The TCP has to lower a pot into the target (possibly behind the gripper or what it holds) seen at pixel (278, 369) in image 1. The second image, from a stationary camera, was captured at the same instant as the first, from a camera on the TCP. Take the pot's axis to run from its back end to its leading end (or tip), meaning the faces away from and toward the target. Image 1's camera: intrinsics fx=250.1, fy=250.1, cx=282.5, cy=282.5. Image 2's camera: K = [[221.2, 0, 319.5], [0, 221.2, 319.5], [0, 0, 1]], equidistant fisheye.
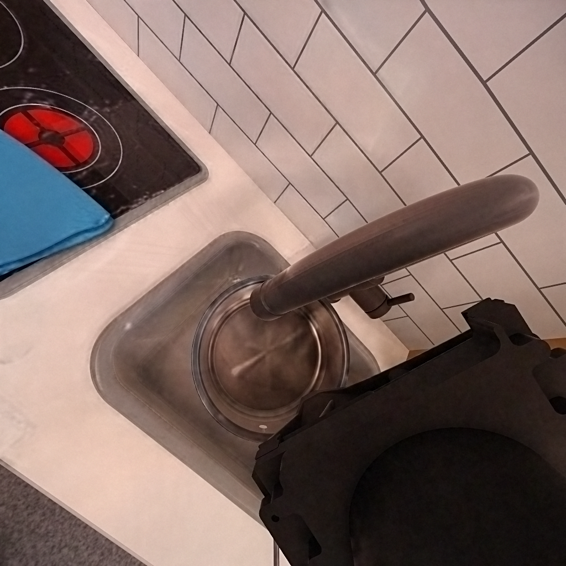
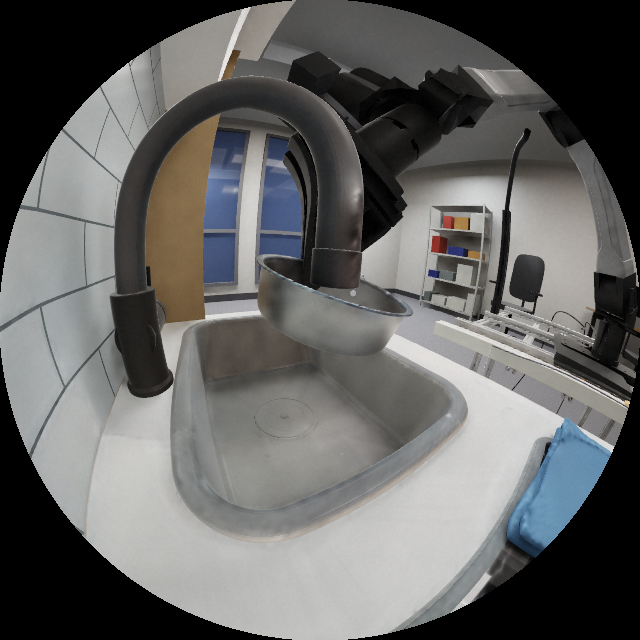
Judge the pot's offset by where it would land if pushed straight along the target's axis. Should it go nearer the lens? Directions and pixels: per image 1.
No
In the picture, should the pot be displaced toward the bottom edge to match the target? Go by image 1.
Yes
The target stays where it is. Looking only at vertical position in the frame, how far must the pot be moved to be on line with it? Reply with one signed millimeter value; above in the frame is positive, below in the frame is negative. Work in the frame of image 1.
-13 mm
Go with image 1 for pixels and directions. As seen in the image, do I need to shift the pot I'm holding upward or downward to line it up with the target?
downward
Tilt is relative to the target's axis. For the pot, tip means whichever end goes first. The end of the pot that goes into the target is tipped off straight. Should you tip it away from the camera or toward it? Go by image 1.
toward
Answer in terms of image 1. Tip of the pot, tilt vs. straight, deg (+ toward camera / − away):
-15°
